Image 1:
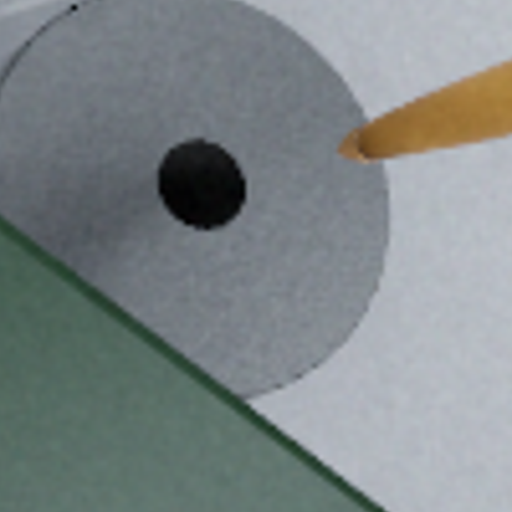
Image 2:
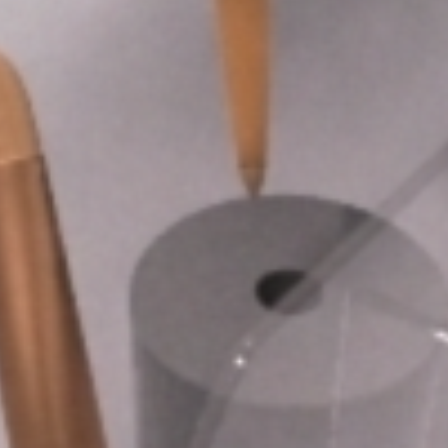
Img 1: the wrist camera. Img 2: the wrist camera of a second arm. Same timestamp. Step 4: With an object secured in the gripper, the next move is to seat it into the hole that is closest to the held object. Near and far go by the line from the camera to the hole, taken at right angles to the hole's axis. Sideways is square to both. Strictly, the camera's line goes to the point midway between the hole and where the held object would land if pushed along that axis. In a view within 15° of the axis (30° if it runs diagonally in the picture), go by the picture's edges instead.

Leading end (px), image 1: [336, 152]
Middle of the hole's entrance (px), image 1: [202, 184]
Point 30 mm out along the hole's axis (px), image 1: [348, 92]
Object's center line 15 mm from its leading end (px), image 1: [419, 126]
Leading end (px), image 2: [254, 201]
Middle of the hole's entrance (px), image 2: [289, 291]
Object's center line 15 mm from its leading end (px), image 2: [248, 102]
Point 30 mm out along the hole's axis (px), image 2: [303, 120]
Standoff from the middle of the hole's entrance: 17.6 mm
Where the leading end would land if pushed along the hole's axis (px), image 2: [249, 297]
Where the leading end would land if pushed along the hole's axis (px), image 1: [252, 202]
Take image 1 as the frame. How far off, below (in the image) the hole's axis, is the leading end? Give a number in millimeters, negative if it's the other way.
+4.5
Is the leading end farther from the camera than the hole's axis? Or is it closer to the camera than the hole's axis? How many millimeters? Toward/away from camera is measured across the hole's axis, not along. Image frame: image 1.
3.9 mm farther
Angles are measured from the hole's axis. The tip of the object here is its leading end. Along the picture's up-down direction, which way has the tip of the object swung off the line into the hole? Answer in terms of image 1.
Upward
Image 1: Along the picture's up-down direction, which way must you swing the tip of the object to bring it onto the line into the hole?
Downward
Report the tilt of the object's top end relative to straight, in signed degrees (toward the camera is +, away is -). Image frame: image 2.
-6°
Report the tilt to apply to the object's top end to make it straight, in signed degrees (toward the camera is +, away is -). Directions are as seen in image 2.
+6°
